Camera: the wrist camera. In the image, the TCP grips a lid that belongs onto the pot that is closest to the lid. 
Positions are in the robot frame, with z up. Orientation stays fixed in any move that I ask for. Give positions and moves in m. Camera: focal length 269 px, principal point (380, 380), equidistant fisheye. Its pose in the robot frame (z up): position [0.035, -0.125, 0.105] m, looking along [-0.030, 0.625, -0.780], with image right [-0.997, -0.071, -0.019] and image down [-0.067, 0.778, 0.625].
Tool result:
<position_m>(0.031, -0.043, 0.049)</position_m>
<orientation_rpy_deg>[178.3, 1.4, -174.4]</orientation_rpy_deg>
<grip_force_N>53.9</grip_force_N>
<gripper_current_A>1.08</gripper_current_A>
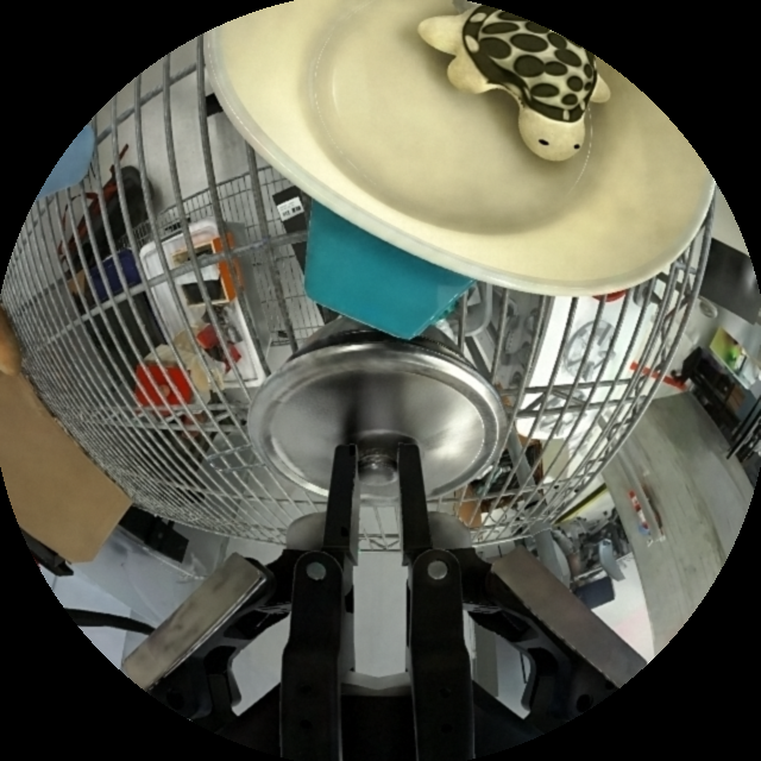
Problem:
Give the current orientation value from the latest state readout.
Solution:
[178.3, 1.4, -174.4]
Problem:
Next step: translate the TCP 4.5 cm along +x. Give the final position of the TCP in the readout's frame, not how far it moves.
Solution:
(0.076, -0.043, 0.049)
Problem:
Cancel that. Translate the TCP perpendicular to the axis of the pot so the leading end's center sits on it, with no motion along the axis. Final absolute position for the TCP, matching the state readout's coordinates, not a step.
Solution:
(0.030, -0.037, 0.049)
